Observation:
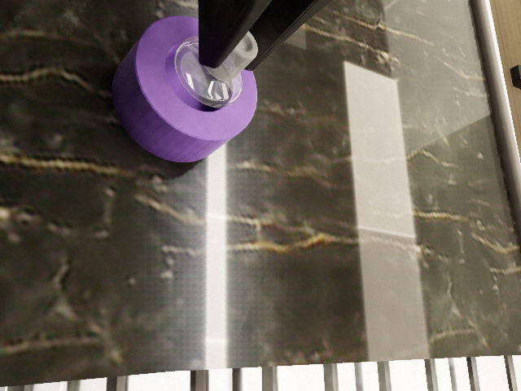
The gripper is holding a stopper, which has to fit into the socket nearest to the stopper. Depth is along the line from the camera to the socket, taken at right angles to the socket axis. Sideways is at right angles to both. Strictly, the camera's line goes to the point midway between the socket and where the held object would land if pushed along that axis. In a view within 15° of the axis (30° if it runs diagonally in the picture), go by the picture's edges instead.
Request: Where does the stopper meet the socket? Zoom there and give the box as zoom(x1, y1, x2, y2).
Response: zoom(120, 0, 260, 140)
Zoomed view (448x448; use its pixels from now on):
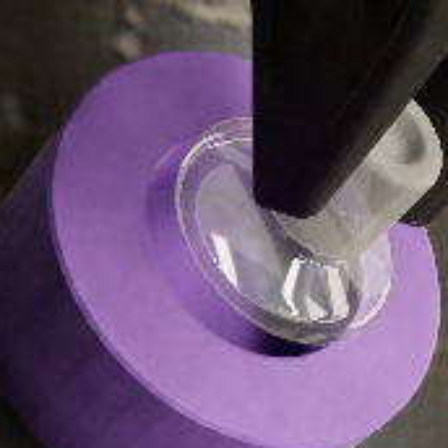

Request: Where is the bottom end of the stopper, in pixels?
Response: (276, 240)

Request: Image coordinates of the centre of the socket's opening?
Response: (257, 243)

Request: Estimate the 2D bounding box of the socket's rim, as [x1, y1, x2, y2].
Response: [143, 133, 363, 356]

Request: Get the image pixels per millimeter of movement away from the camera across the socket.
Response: 4.9

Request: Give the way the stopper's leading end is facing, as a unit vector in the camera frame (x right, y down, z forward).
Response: [-0.62, 0.38, 0.69]

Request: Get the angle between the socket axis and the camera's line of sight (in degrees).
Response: 40.5°

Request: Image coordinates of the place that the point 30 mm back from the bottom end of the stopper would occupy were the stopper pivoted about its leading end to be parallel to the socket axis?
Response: (374, 143)

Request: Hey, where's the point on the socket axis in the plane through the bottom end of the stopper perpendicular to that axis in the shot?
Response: (269, 231)

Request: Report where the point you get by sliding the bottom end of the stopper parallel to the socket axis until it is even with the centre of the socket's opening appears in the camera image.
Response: (263, 253)

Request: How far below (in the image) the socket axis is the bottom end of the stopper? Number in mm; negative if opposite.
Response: 1.7

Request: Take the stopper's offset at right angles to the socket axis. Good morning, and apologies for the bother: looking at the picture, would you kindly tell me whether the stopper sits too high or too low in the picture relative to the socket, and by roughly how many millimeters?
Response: Too low, by 1.7 mm

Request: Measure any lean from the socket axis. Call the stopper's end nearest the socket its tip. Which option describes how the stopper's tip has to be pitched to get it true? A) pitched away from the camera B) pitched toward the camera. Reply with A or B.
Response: A

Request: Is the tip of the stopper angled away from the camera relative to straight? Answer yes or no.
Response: no
